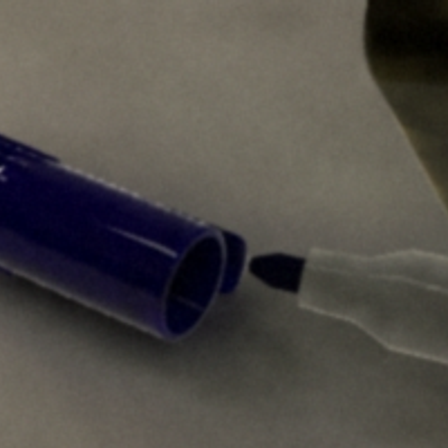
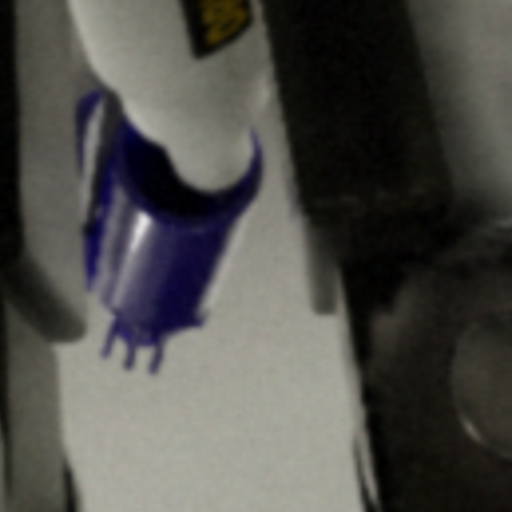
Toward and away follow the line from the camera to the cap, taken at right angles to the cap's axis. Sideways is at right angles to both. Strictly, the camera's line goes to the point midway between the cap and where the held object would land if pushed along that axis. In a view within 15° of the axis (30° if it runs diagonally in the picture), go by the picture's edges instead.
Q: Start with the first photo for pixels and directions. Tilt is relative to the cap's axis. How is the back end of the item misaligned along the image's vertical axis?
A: Tilted up
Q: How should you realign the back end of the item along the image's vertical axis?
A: Tilt it down
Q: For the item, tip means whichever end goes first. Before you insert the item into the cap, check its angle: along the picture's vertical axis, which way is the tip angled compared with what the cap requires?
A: Down
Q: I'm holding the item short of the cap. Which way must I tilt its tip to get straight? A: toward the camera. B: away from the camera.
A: B
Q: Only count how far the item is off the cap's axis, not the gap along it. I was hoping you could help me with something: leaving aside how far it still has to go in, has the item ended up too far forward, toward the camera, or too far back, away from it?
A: forward
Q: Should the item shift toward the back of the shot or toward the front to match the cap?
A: Toward the back
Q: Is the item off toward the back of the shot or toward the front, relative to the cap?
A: Toward the front
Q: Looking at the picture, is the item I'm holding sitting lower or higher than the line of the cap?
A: higher
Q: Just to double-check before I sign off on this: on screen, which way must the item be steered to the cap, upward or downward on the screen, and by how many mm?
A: Downward, 5.1 mm
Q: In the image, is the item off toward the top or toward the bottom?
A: Top
